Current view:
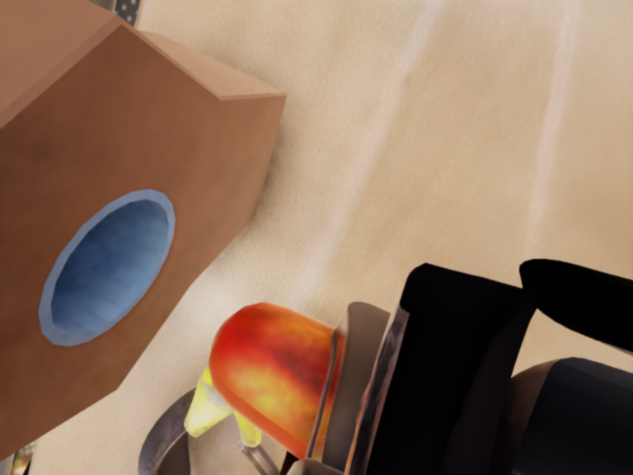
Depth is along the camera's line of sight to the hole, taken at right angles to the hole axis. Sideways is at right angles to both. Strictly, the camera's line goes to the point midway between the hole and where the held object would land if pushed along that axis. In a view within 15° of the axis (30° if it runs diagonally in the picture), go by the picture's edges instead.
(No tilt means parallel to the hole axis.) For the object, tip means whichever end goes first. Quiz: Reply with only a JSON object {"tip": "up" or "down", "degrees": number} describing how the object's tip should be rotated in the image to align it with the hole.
{"tip": "down", "degrees": 2}
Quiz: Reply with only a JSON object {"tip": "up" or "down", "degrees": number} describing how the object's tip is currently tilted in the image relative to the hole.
{"tip": "up", "degrees": 2}
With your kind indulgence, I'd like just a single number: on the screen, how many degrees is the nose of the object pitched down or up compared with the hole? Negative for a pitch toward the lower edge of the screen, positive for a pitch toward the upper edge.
+2°
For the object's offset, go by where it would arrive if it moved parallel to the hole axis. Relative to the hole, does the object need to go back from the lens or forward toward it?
Forward toward the lens, 14.7 mm.
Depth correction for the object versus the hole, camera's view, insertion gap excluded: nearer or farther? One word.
nearer
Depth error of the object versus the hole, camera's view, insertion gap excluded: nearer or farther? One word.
farther
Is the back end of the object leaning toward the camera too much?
Yes
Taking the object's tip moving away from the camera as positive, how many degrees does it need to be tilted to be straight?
-3°
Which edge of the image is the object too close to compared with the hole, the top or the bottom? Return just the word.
bottom
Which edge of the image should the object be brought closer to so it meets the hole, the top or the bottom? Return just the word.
top
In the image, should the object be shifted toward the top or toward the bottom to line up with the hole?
Toward the top
